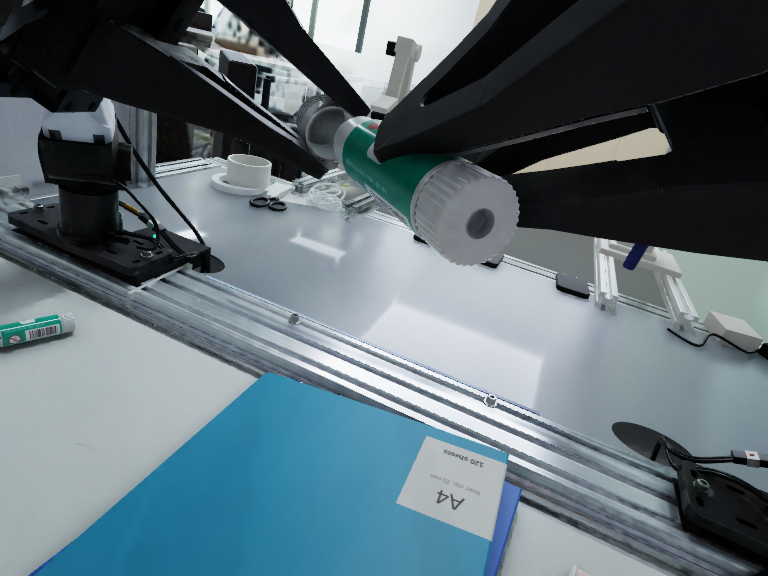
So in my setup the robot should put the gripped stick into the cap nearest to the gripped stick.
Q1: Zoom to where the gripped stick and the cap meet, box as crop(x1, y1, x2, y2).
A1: crop(260, 50, 470, 260)
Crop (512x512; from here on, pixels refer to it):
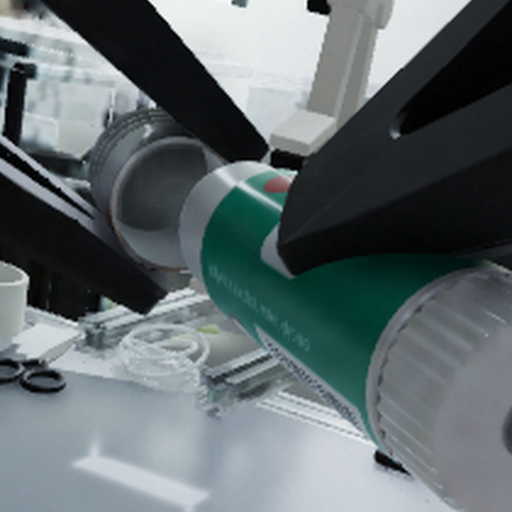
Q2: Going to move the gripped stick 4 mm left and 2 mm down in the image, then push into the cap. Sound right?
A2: Not yet. Swing the gripped stick's tail end 4.4° left and 3.4° down in the image, pivoting on its leading end. Then make that move, and slide it straight in.
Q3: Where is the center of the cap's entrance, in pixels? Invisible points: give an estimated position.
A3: (177, 206)
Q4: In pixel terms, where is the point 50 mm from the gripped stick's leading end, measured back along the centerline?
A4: (399, 333)
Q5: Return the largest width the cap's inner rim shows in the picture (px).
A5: 126 px
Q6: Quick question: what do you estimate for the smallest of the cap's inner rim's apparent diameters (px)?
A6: 118 px
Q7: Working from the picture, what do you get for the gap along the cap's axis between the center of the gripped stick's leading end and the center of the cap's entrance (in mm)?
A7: 19 mm
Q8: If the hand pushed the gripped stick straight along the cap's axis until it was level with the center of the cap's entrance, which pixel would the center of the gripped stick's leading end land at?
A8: (201, 189)
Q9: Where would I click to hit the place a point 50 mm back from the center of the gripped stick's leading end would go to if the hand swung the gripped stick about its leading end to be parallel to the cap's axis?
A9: (362, 367)
